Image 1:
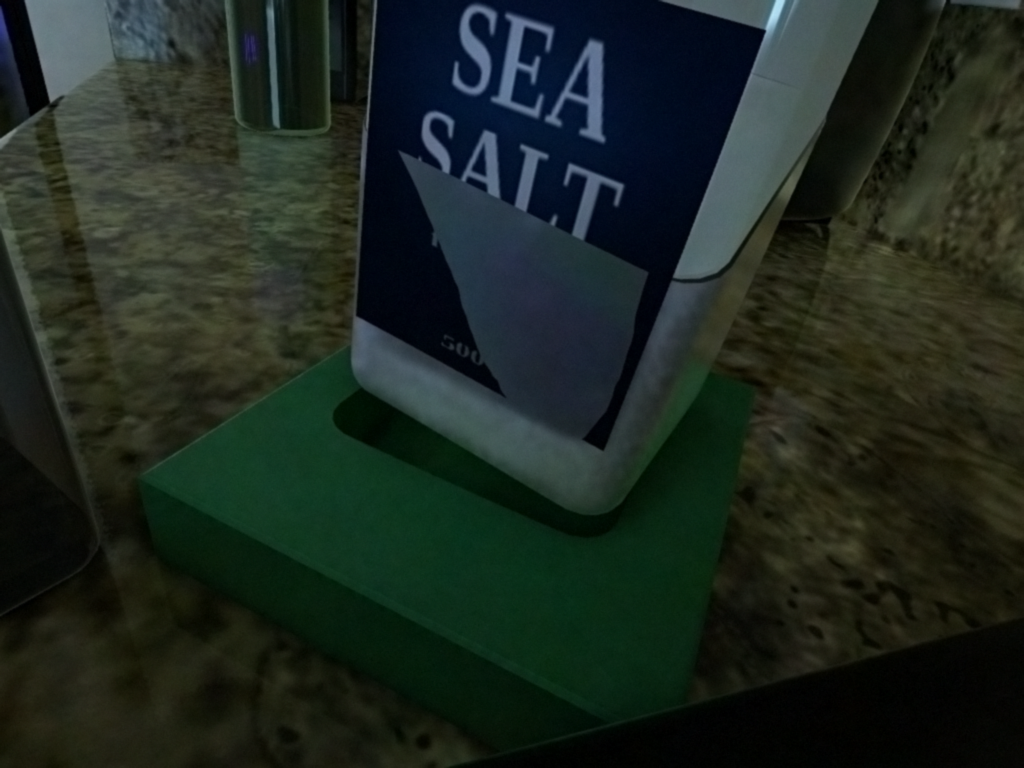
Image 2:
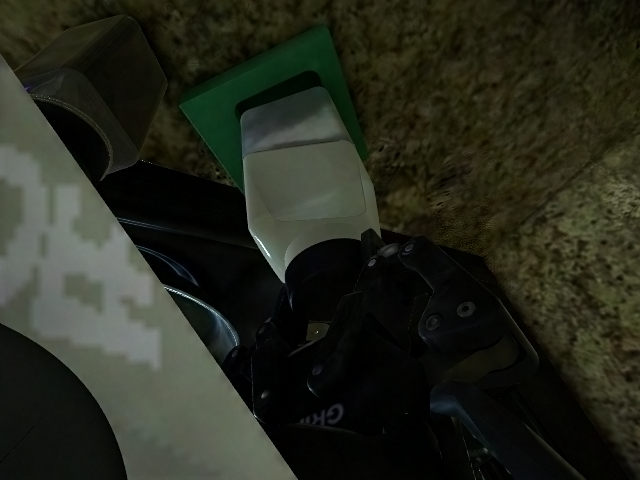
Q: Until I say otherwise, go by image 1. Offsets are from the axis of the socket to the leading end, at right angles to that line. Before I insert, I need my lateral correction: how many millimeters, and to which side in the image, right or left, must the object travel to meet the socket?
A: 4 mm, left
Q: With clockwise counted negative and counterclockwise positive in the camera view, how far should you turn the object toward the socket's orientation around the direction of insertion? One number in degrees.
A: +7°
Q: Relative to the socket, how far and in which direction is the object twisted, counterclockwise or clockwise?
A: It's twisted 7° clockwise.
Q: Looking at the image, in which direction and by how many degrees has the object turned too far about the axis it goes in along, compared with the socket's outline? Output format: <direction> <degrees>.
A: clockwise 7
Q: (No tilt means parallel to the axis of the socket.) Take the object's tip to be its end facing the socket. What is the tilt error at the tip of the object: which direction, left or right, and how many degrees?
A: Left, 4°
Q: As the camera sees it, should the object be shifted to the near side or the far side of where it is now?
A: the far side
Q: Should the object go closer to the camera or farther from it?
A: Farther
